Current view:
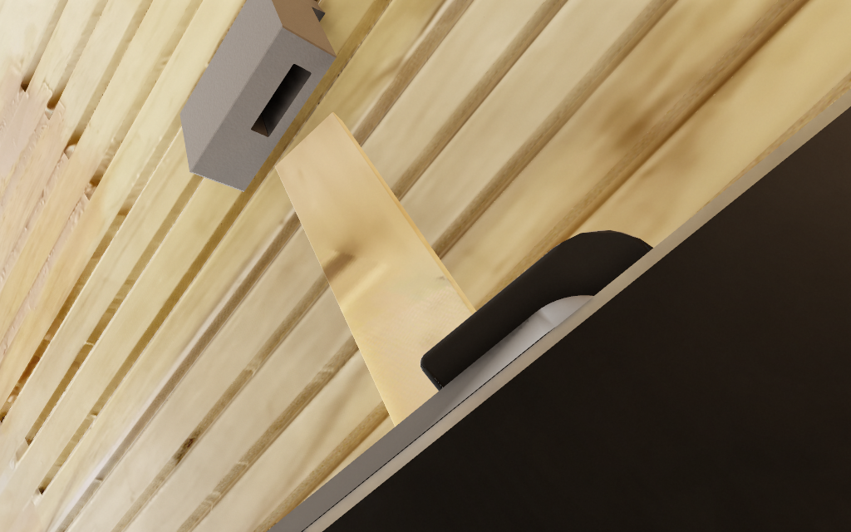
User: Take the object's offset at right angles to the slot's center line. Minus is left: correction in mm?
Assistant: -4.2 mm

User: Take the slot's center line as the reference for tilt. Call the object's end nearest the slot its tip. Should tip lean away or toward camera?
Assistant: toward

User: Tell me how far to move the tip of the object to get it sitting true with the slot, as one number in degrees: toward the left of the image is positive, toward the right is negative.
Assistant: -4°

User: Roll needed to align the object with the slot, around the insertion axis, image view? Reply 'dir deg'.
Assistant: ccw 15

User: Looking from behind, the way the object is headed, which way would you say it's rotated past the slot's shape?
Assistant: Clockwise.

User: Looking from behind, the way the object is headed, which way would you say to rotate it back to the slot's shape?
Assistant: Counterclockwise.

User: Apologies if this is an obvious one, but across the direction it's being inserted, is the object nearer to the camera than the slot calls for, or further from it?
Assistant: further

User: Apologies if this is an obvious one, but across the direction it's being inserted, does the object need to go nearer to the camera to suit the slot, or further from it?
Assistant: nearer
